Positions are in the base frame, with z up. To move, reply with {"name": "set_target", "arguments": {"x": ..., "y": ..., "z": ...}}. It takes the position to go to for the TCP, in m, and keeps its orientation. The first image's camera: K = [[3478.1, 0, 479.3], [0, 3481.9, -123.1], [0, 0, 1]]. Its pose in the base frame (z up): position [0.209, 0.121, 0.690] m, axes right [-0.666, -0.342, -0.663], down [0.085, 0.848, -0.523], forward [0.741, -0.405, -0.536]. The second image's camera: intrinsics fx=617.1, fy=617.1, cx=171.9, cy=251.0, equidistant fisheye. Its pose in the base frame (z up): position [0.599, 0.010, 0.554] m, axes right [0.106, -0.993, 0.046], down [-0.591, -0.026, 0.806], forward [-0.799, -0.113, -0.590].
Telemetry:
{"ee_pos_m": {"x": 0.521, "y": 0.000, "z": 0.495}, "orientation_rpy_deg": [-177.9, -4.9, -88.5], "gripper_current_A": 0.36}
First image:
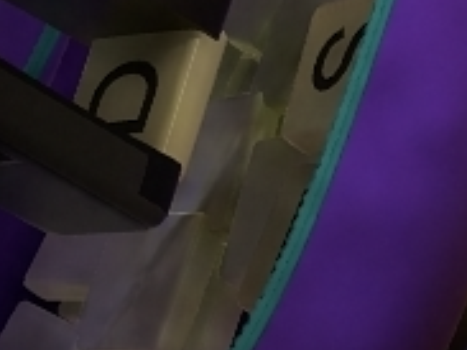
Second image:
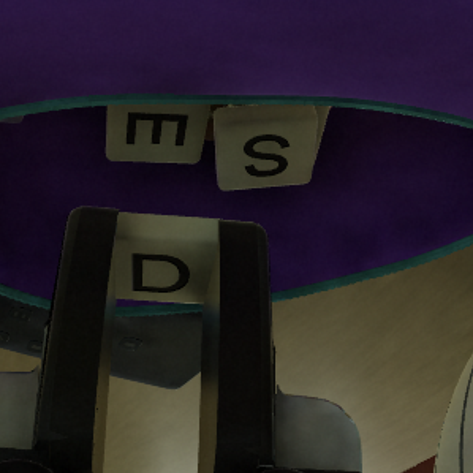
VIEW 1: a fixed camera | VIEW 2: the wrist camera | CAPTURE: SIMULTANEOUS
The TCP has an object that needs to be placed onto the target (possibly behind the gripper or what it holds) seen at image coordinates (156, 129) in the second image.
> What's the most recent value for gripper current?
0.36 A

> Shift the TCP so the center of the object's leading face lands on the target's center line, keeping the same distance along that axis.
{"name": "set_target", "arguments": {"x": 0.523, "y": 0.000, "z": 0.495}}
